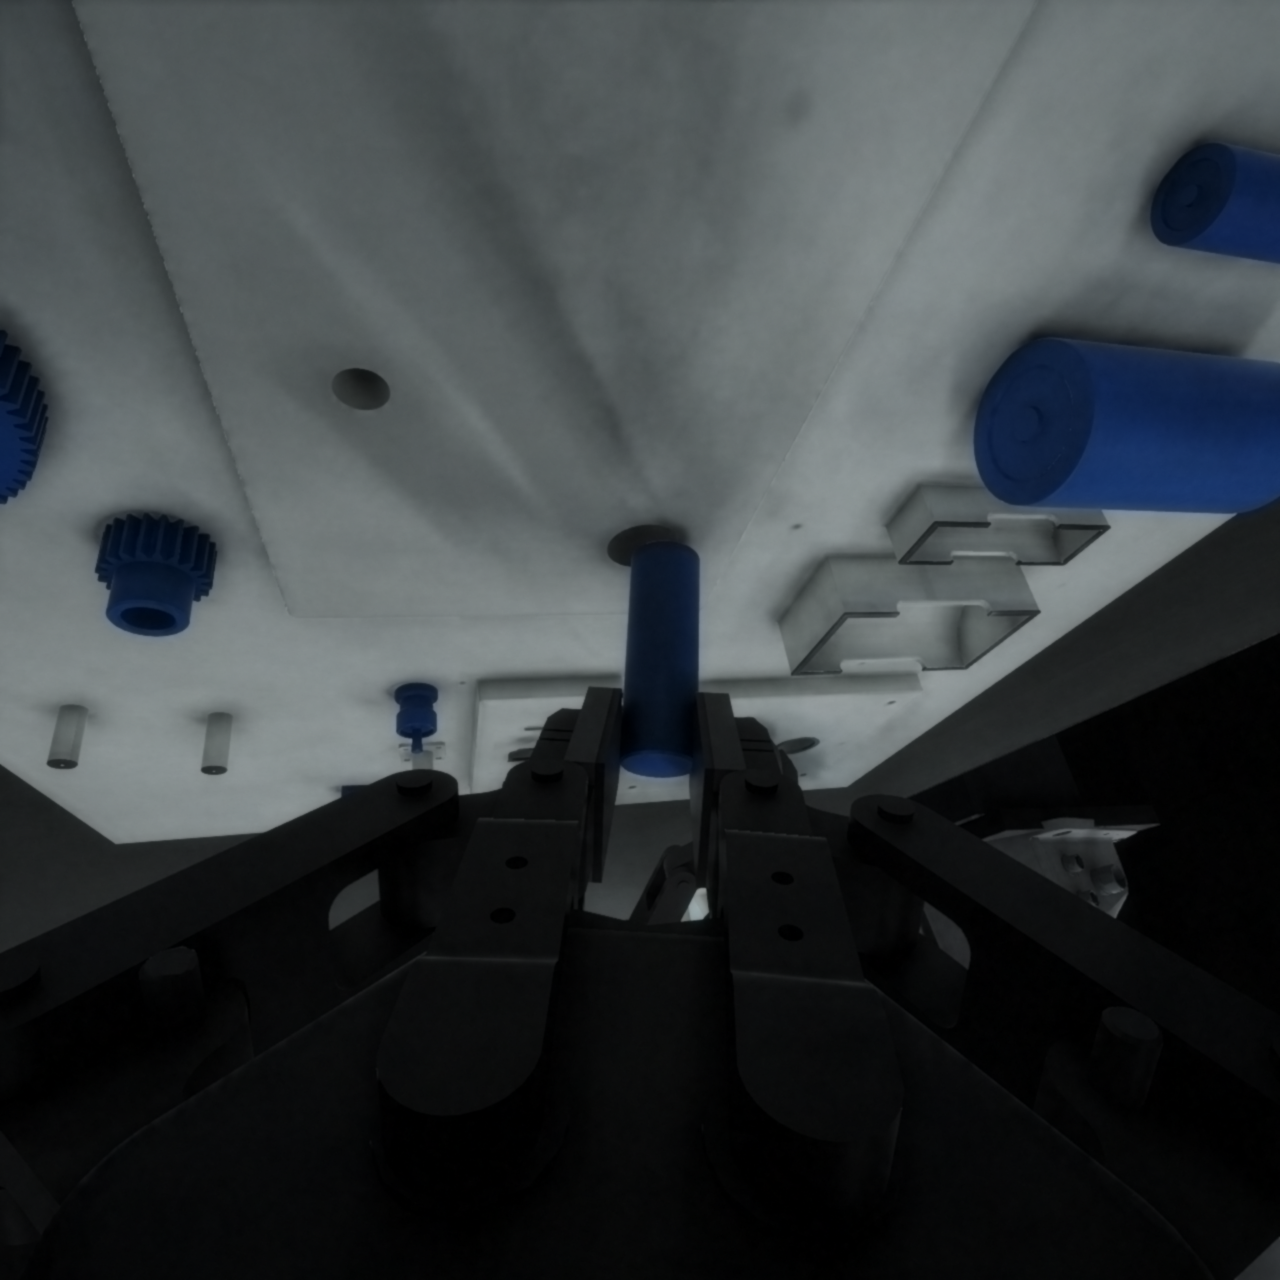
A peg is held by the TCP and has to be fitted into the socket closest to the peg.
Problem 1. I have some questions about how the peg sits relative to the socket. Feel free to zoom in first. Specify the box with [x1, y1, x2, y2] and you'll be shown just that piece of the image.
[510, 430, 870, 790]
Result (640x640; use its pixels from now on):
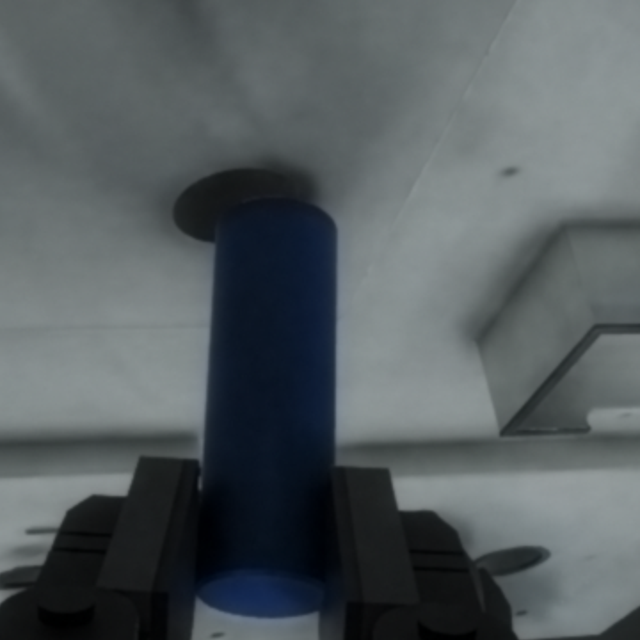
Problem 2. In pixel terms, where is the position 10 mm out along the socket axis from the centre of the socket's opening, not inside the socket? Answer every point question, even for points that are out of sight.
(247, 271)
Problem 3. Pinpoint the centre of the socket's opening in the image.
(236, 208)
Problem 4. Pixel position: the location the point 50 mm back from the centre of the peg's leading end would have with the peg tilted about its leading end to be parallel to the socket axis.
(345, 591)
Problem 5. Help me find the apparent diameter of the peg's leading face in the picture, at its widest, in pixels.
122 px
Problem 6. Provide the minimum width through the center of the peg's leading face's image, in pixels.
68 px
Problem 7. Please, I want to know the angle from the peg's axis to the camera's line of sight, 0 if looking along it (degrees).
56°
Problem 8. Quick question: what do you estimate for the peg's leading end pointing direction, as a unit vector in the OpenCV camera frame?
[0.05, -0.88, 0.46]
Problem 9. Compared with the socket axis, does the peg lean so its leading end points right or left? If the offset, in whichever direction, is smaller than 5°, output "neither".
Right
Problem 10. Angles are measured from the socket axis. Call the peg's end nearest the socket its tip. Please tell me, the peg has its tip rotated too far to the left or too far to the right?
Too far to the right.
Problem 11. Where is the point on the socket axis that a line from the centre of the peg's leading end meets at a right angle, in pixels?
(241, 234)
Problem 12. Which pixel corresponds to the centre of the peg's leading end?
(276, 229)
